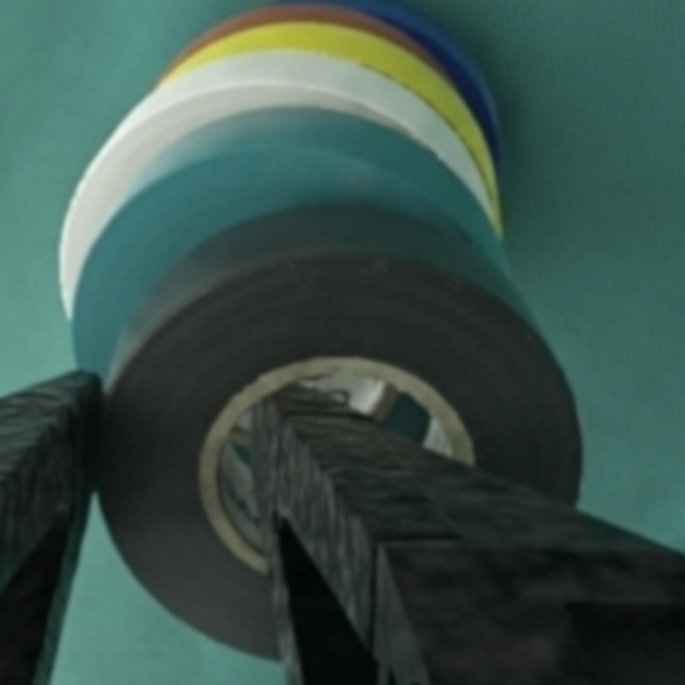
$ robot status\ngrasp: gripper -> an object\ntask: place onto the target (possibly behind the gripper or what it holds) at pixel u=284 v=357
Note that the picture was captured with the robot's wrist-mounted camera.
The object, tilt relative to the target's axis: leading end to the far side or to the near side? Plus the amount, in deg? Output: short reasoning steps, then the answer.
Leading end at [327, 410]
10 mm back along its center line: [331, 444]
If it were straight, that would be at [321, 448]
The difference has a component of 4.7 px to the near side
At about 5.72 px/mm, that's 4.7 / 5.72 = 0.8 mm
Its tail end leans asin(0.8 / 10) = 5° that way, so its leading end points to the far side
Final answer: Far side, 5 degrees
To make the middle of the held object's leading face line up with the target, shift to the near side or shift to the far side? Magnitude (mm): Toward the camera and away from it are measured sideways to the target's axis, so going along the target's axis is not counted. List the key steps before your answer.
Leading end at [327, 410], target at [284, 357]
Gap along the axis ≈ 7.3 mm
Pushed straight on, it lands at [331, 384]
Its miss has a component of 17.6 px to the far side
Scale that way ≈ 5.42 px/mm
Offset = 17.6 / 5.42 = 3.2 mm
Final answer: Near side, 3.2 mm
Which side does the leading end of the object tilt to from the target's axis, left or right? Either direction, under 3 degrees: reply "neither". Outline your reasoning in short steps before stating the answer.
Leading end at [327, 410]
10 mm back along its center line: [331, 444]
If it were straight, that would be at [321, 448]
The difference has a component of 9.4 px right
At about 7.02 px/mm, that's 9.4 / 7.02 = 1.3 mm
Its tail end leans asin(1.3 / 10) = 7° that way, so its leading end points left
Final answer: Left
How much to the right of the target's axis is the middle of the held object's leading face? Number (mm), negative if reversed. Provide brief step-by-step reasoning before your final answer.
Leading end at [327, 410], target at [284, 357]
Gap along the axis ≈ 7.3 mm
Pushed straight on, it lands at [331, 384]
Its miss has a component of 50.8 px right
Scale that way ≈ 6.4 px/mm
Offset = 50.8 / 6.4 = 7.9 mm
Final answer: +7.9
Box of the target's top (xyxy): [70, 146, 516, 537]
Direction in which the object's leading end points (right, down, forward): [0.05, -0.39, 0.92]
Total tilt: 9 degrees
